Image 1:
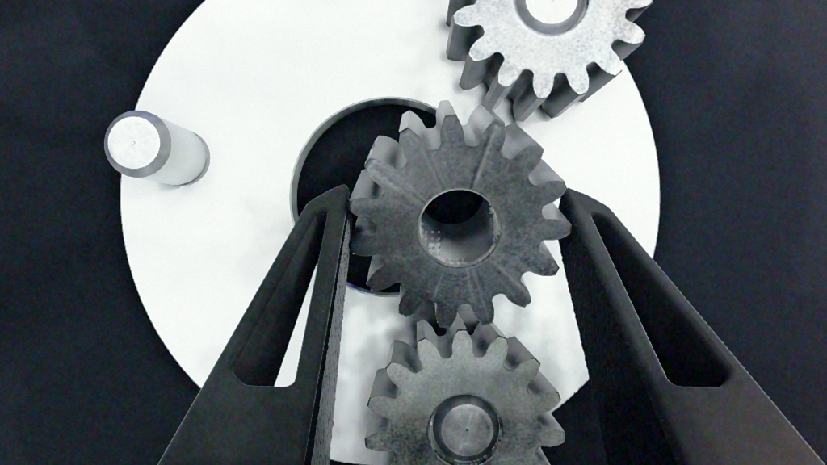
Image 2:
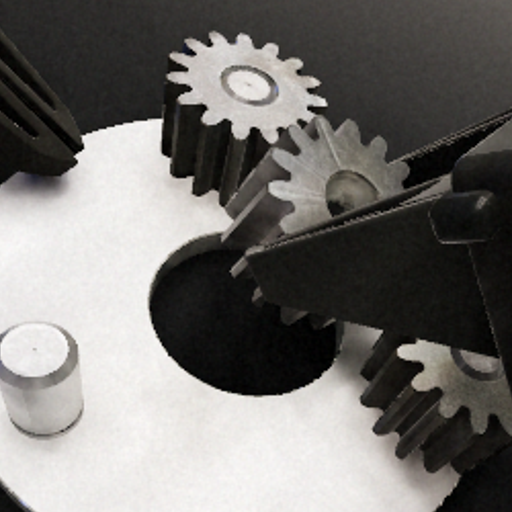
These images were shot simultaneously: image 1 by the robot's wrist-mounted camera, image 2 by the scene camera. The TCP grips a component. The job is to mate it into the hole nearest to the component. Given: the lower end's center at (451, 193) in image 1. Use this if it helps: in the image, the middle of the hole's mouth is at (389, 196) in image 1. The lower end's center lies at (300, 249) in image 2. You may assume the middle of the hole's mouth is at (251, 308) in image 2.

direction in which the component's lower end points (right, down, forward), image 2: [-0.53, 0.24, 0.81]
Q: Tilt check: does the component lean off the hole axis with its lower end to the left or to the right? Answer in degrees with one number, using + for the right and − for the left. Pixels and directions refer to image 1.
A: 0.3
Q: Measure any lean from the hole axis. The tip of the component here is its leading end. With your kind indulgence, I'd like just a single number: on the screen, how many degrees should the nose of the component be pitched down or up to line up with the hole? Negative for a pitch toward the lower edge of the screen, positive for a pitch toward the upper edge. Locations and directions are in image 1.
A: -18.4°
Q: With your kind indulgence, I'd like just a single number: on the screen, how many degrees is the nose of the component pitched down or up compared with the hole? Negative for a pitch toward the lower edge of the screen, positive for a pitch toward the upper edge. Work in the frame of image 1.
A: +18.4°
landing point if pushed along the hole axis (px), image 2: (288, 278)
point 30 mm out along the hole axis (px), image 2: (276, 231)
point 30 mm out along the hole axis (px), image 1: (382, 188)
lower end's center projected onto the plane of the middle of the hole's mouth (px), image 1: (448, 196)
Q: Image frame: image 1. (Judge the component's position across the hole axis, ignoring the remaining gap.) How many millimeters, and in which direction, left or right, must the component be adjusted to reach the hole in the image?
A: 14.8 mm, left
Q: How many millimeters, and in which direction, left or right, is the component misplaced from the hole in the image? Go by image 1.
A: 14.8 mm, right
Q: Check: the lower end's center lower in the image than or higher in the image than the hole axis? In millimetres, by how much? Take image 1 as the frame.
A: higher, 0.1 mm
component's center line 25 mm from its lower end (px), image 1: (458, 226)
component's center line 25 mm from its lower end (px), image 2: (352, 205)
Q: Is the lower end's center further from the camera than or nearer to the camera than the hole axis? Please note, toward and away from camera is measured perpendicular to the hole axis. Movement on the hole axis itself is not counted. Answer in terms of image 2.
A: further
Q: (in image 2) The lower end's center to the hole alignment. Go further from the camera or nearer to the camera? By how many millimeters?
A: nearer, 13.3 mm
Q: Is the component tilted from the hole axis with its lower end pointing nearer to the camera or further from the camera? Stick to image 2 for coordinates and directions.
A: further
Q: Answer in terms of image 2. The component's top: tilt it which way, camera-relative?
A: Away from the camera.
